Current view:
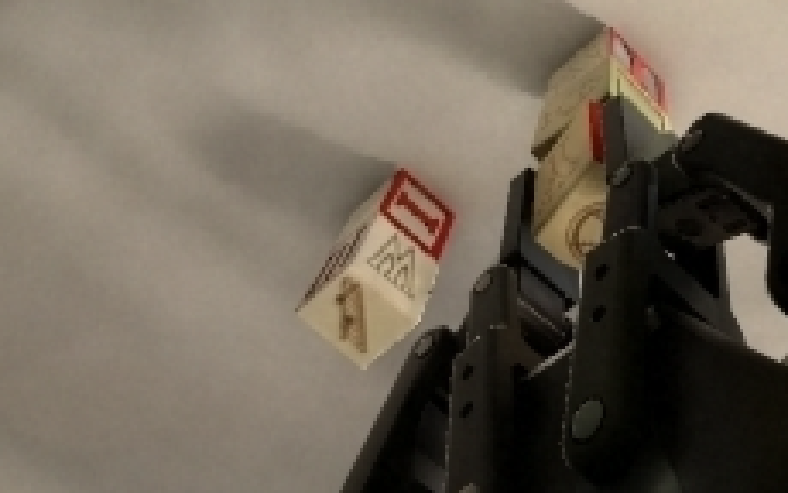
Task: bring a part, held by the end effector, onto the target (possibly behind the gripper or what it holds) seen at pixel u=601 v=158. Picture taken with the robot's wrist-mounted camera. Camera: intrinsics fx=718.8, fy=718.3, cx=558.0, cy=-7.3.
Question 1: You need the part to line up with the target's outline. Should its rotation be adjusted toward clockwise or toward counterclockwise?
It should be adjusted toward clockwise.

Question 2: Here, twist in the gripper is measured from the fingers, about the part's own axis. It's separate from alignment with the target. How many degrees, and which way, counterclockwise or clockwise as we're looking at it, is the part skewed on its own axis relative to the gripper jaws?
14 degrees counterclockwise

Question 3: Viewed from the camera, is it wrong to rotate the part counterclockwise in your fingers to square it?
Yes

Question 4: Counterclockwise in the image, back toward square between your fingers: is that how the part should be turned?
No
